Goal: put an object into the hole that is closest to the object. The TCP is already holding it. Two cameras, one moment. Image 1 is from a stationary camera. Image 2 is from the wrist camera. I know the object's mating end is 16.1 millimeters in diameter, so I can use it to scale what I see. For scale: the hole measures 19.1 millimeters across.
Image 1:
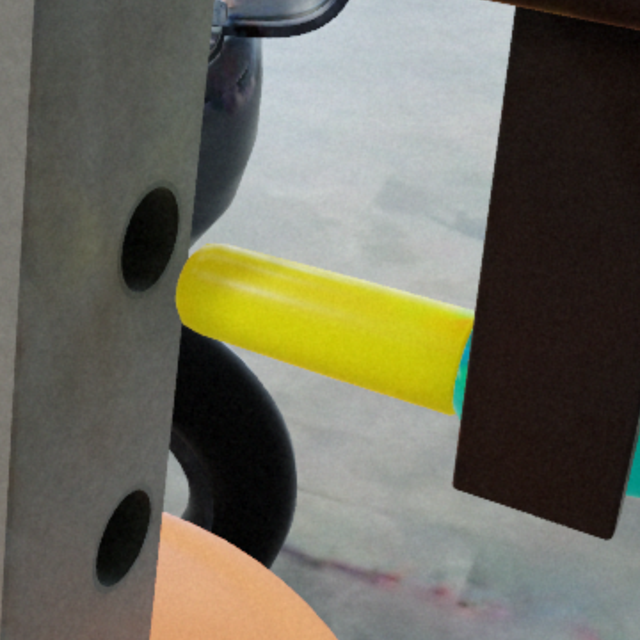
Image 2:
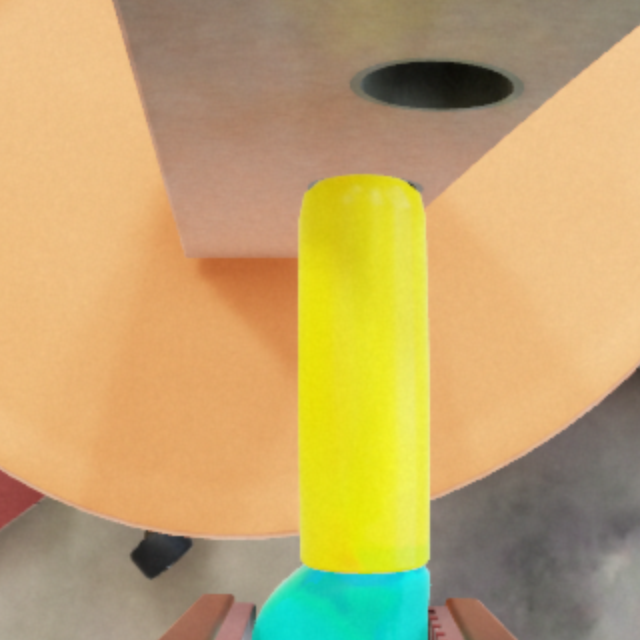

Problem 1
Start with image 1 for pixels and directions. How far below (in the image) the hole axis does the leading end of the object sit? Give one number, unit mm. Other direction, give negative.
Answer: 5.0

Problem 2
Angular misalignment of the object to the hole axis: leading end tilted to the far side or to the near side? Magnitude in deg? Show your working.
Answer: Leading end at x=188, y=281
30 mm back along its center line: x=354, y=330
If it were straight, that would be at x=353, y=330
The difference has a component of 1.3 px to the far side
At about 1.9 px/mm, that's 1.3 / 1.9 = 0.7 mm
Its tail end leans asin(0.7 / 30) = 1° that way, so its leading end points to the near side
Final answer: Near side, 1 degree

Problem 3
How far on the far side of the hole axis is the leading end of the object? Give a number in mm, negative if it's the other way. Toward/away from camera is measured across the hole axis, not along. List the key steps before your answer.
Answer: Image 1: leading end at x=188, y=281, hole at x=151, y=239
Image 2: leading end at x=361, y=179, hole at x=437, y=86
Let g be the gap along the axis, d the offset away from image 1's camera, and s the offset downward in image 1
s ≈ 5.0 mm
In image 1 it looks 7.9 mm out along the axis: 0.89 g + 0.46 d - 0.01 s = 7.9
In image 2 it looks -9.3 mm across the axis (right is positive): 0.8 d - 0.59 s = -9.3
Solving: g = 13.0 mm, d = -7.9 mm
Final answer: -7.9
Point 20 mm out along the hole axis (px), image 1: x=252, y=268
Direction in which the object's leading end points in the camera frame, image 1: [-0.91, -0.25, 0.32]
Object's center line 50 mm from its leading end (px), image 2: x=364, y=568
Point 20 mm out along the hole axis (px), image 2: x=437, y=234
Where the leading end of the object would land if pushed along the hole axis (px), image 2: x=362, y=85
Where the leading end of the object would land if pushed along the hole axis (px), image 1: x=122, y=261
